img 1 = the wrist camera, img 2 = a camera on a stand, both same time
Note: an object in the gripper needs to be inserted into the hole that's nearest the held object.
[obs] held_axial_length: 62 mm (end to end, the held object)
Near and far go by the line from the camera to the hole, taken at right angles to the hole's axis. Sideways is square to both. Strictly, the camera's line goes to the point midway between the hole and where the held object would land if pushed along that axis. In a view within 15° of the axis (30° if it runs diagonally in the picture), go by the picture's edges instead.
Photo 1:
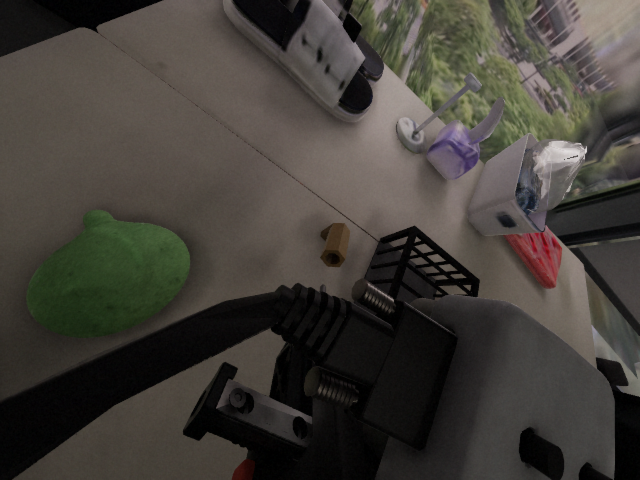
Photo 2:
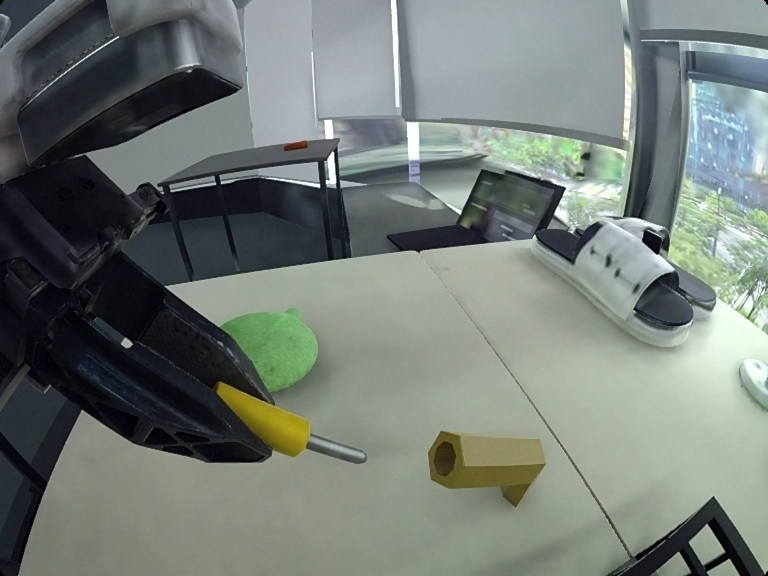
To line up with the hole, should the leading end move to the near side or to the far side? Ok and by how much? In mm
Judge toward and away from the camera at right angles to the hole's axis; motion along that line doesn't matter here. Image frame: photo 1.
4.0 mm to the near side

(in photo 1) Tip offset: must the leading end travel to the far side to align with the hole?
no

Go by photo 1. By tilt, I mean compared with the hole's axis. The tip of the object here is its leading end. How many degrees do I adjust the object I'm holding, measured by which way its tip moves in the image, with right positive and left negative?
6°

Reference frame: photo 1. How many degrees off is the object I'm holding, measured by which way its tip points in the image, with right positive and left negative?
-6°

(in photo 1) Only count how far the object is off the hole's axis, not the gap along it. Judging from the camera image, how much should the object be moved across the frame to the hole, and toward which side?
2.1 mm toward the right

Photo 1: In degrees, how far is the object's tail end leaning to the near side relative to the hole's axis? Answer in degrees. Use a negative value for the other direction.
13
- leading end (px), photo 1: (323, 285)
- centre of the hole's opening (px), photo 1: (332, 258)
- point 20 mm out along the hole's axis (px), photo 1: (329, 272)
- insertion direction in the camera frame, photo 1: [0.22, -0.58, 0.79]
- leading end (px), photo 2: (364, 458)
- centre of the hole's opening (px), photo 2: (444, 458)
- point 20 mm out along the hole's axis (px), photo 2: (403, 456)
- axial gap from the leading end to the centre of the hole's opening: 34.9 mm
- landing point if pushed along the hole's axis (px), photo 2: (438, 464)
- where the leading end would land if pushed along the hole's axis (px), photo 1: (329, 261)

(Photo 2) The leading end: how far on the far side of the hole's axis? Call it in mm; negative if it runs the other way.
3.7

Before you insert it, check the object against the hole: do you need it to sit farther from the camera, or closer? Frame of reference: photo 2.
Closer
